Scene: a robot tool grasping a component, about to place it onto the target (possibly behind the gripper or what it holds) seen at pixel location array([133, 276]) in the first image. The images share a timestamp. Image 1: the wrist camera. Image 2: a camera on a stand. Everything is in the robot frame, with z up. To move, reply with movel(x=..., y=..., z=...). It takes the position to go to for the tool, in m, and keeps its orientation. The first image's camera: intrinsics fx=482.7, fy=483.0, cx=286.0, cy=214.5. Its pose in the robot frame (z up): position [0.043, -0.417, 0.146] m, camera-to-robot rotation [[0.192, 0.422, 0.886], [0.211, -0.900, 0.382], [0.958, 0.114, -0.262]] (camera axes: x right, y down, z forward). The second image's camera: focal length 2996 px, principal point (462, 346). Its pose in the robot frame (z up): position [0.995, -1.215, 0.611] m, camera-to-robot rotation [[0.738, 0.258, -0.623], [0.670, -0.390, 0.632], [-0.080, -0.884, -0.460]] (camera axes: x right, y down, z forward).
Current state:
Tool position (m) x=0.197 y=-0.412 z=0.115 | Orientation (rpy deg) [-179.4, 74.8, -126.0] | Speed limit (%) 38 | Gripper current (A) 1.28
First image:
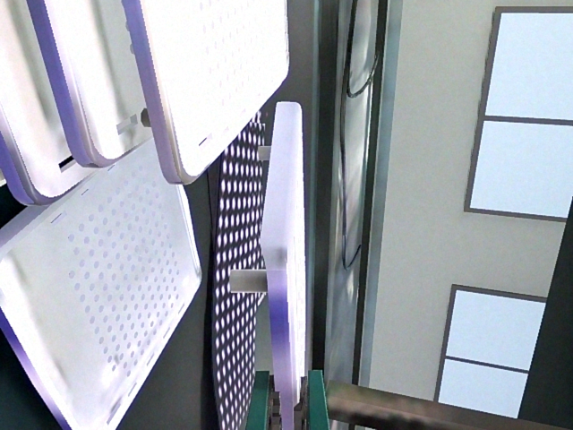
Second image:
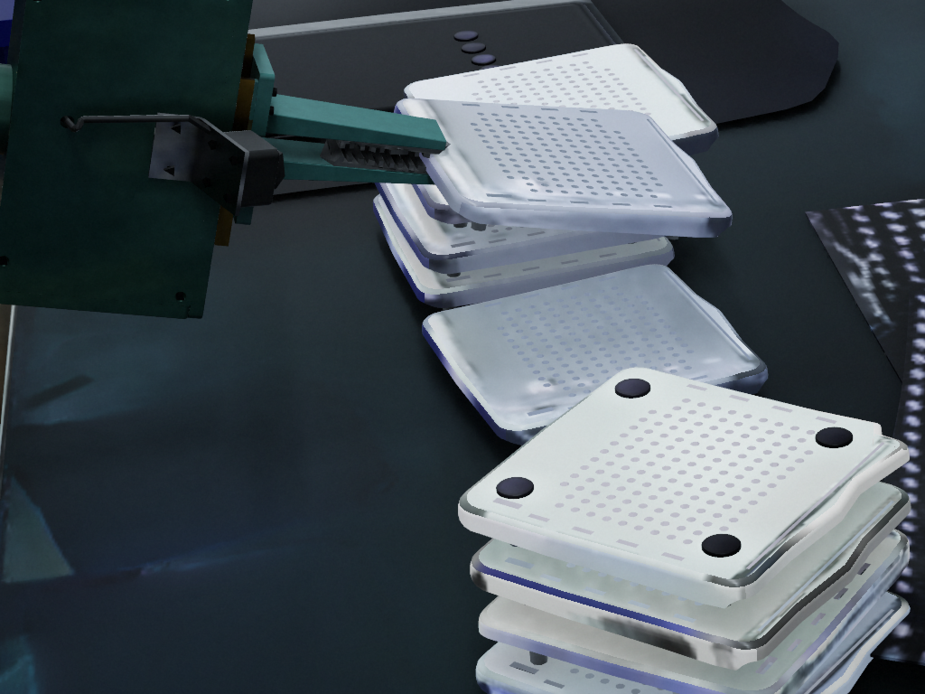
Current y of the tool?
-0.412
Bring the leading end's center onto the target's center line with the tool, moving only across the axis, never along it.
movel(x=0.214, y=-0.411, z=0.115)
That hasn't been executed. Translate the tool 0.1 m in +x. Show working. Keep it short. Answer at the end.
Now at x=0.197 y=-0.412 z=0.115
Move by x=0.100 y=0.000 z=0.000
x: 0.197 + 0.100 = 0.297
y: -0.412 + 0.000 = -0.412
z: 0.115 + 0.000 = 0.115
=> movel(x=0.297, y=-0.412, z=0.115)
